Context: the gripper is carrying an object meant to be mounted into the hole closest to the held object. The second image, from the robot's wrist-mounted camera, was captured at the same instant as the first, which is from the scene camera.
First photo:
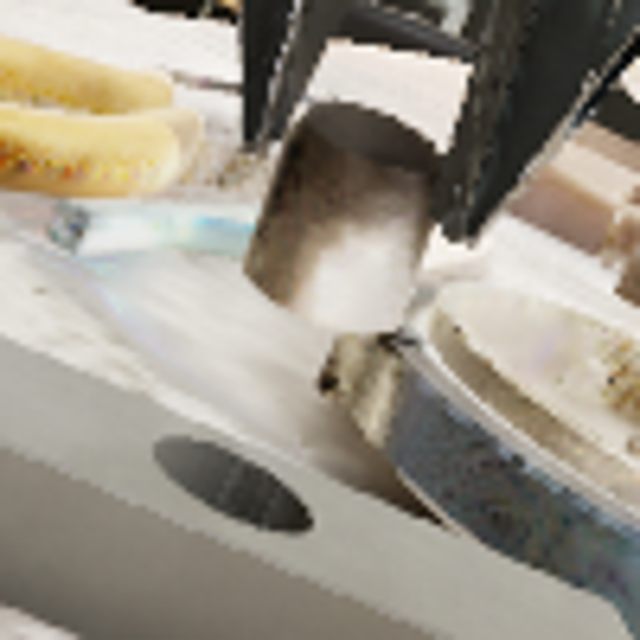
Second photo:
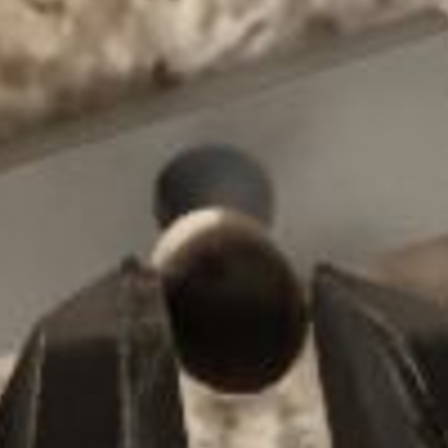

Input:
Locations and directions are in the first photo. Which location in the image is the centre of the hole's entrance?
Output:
(232, 483)

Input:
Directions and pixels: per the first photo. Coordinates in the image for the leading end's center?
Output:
(322, 288)

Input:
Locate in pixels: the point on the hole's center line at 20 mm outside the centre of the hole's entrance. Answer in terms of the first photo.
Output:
(318, 300)

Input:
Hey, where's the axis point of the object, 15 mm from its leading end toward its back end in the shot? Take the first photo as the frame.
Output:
(371, 149)

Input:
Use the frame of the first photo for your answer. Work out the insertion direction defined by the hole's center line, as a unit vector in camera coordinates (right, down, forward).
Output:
[-0.41, 0.91, 0.09]

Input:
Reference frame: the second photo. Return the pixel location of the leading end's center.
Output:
(218, 277)

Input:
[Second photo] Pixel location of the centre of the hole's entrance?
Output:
(214, 205)

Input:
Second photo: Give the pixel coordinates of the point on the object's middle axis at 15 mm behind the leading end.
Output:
(231, 317)

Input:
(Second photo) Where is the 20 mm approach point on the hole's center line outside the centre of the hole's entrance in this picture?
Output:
(216, 267)

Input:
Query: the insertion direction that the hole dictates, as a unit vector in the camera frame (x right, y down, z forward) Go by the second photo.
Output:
[0.08, -0.31, 0.95]

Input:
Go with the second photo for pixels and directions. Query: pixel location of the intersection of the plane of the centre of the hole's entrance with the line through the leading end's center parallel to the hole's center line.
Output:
(215, 211)

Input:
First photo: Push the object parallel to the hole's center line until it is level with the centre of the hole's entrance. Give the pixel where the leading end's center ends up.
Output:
(233, 480)

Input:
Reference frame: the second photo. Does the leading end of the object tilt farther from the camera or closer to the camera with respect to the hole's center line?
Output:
Farther

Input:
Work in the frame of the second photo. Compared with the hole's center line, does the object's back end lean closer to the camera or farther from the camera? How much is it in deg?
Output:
Closer, 10 degrees

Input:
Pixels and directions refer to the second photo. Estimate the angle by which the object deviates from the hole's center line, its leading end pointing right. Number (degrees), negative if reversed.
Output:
-4

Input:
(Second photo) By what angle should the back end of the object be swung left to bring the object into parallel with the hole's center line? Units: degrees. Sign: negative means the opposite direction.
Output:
4

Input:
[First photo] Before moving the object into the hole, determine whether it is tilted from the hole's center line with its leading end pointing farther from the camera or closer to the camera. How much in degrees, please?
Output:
Farther, 10 degrees

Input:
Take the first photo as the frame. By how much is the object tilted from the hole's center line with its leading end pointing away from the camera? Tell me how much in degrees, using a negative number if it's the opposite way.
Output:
10
